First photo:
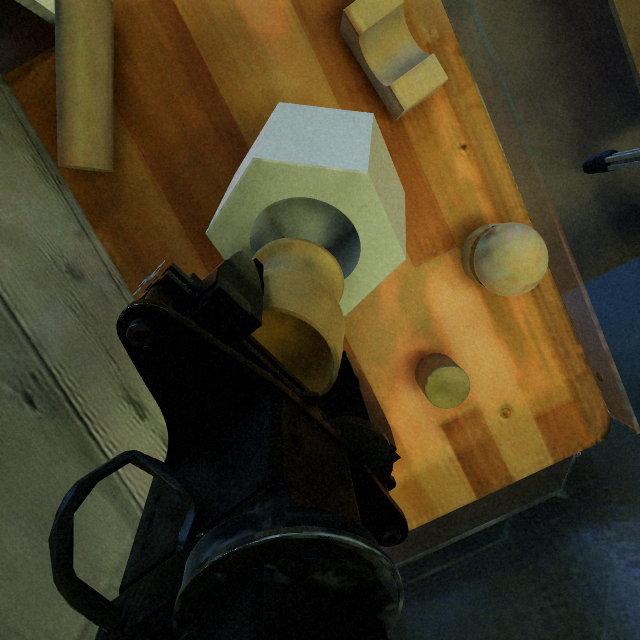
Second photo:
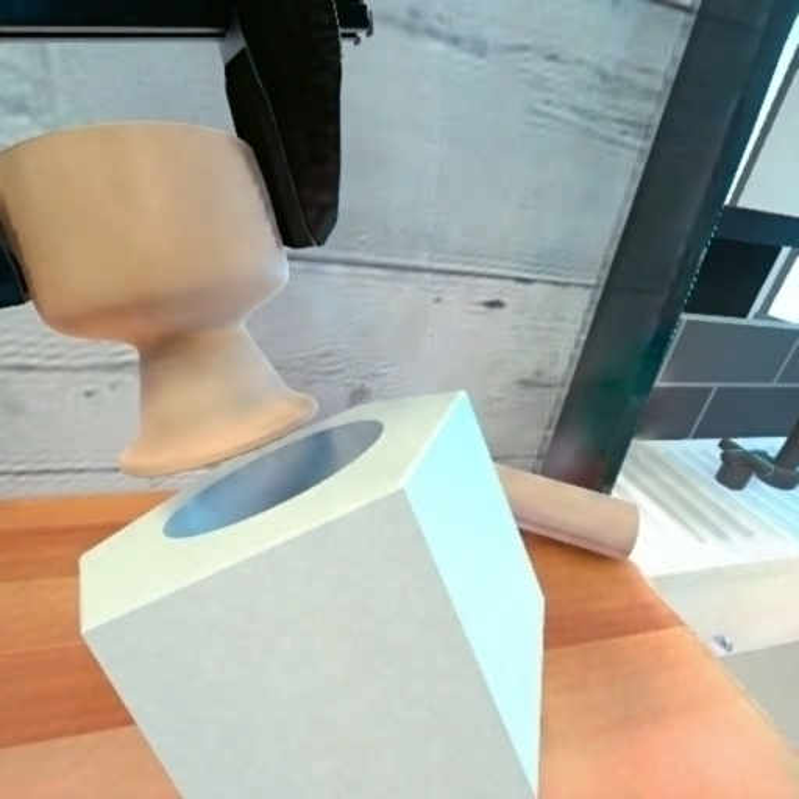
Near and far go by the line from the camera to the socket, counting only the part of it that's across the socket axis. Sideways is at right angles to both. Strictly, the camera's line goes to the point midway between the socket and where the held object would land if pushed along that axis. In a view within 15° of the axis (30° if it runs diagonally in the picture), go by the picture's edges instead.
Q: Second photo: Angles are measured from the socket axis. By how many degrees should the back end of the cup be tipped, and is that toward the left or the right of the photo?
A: 6.9°, toward the left.

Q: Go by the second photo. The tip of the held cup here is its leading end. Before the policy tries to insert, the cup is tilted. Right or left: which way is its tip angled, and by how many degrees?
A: Left, 6.9 degrees

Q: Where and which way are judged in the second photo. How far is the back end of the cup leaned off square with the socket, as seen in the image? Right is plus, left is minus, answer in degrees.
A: 6.9°

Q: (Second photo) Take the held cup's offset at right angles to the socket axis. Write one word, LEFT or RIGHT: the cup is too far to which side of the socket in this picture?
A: LEFT

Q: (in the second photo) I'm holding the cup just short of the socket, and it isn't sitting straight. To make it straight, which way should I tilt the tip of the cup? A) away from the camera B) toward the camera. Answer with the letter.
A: B

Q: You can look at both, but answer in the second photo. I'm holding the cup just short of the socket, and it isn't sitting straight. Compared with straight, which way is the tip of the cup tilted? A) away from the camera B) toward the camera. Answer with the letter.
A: A

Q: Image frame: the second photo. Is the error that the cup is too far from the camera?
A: Yes
